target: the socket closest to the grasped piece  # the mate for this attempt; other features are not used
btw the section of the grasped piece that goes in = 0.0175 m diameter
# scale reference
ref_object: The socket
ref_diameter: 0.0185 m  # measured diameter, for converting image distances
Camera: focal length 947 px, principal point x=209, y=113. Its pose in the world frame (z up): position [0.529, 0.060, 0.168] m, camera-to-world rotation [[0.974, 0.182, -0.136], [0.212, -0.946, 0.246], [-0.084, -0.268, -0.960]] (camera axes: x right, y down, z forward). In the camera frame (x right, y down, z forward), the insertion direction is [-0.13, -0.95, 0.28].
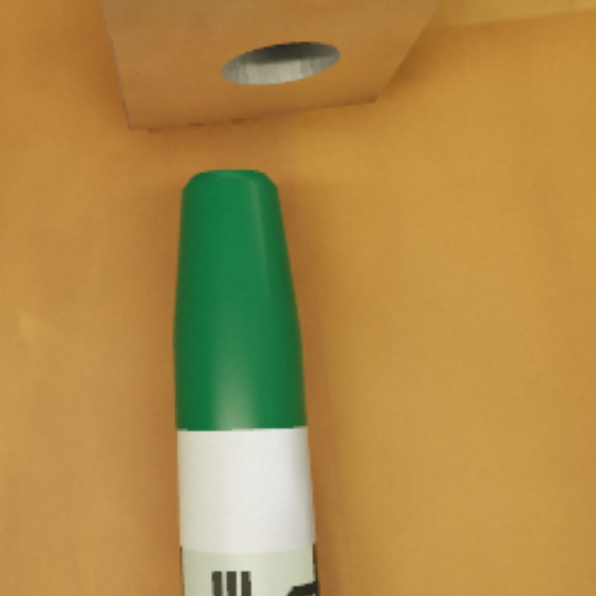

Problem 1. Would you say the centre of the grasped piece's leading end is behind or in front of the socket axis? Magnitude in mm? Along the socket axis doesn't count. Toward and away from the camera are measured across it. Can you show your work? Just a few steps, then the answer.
Leading end at x=229, y=177, socket at x=280, y=64
Gap along the axis ≈ 17.5 mm
Pushed straight in, it lands at x=213, y=62
Its miss has a component of 11.5 px toward the viewer
Scale that way ≈ 2.13 px/mm
Offset = 11.5 / 2.13 = 5.4 mm
Answer: in front, 5.4 mm
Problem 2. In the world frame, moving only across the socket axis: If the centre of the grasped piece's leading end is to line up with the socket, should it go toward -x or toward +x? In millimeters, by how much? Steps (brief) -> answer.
Move to the right ≈ 9.9 mm, along [0.94, 0.34, 0.00]
Move away from the viewer ≈ 5.4 mm, along [0.00, 0.00, -1.00]
x: 9.9 × 0.94 + 5.4 × 0.0 = 9.3 mm
Answer: +x, 9.3 mm
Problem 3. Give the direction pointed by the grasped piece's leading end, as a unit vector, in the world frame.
[-0.24, 0.97, -0.01]
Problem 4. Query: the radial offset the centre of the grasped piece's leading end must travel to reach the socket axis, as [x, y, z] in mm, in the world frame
[9.4, 3.3, -5.4]
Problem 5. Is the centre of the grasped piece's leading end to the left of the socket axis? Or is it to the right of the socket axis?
left
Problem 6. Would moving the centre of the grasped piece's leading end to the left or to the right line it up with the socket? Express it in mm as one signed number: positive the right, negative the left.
9.9
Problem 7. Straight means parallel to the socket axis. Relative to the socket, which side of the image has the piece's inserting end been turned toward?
Right
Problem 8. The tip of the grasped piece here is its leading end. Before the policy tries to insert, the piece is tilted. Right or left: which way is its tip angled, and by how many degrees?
Right, 6 degrees
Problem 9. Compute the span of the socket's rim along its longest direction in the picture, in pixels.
121 px
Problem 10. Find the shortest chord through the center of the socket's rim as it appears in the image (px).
38 px
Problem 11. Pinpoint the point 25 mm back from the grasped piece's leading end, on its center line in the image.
x=235, y=357
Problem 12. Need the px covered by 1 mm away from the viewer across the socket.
2.1
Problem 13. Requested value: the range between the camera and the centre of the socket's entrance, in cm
14.6 cm
